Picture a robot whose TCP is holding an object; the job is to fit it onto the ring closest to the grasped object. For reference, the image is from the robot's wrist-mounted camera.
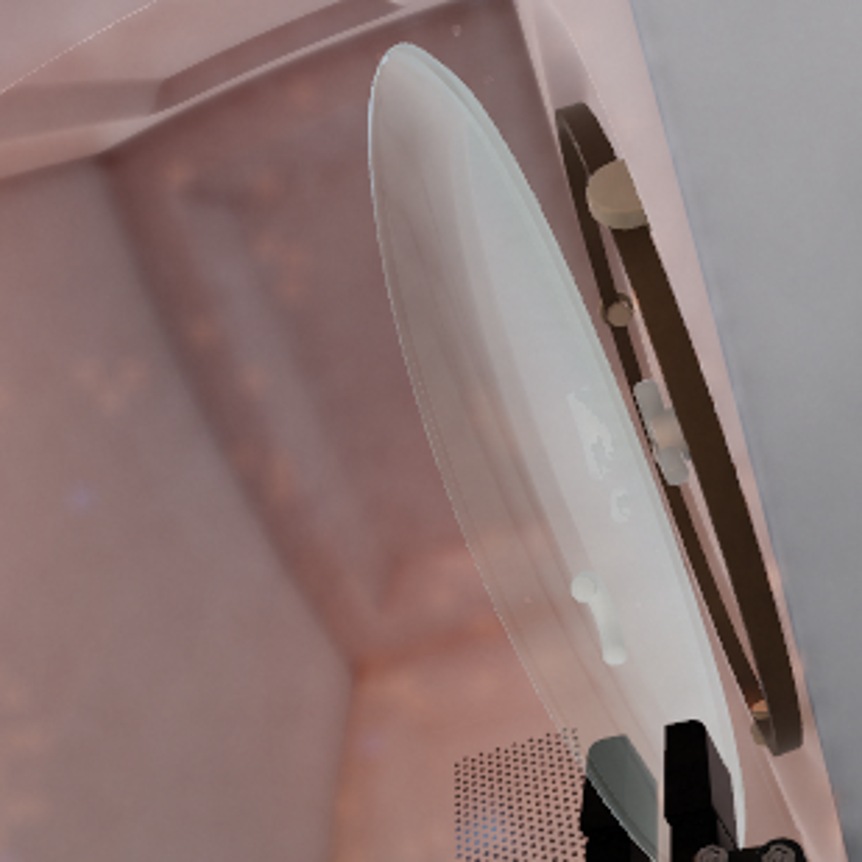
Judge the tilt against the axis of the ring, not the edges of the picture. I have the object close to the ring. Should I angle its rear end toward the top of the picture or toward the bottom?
Top
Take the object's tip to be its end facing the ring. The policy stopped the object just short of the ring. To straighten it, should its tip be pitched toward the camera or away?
Its tip should be pitched away from the camera.
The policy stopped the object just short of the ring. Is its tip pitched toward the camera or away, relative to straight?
Its tip is pitched toward the camera.
